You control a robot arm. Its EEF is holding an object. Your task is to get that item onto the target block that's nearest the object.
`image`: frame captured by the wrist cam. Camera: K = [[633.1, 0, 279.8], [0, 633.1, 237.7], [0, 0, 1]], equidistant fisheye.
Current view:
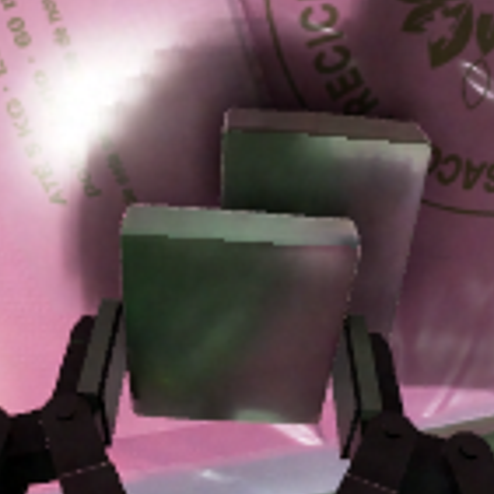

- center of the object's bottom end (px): [233, 311]
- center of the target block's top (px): [314, 265]
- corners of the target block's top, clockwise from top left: [223, 128], [434, 145], [383, 370], [213, 362]
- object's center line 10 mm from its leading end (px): [232, 335]
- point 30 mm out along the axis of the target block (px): [321, 332]
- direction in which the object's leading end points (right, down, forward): [-0.03, -0.58, 0.81]
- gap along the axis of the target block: 5.7 mm
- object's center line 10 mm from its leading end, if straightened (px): [231, 333]
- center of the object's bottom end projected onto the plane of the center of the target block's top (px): [233, 299]
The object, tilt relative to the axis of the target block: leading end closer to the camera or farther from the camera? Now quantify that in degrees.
4 degrees closer
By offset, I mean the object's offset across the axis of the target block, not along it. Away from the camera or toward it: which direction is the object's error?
Away from the camera.
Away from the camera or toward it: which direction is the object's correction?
Toward the camera.
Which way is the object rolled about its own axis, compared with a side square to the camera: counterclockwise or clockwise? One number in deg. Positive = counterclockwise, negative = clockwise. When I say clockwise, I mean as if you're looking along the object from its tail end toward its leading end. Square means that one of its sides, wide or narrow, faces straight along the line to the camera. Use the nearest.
-2
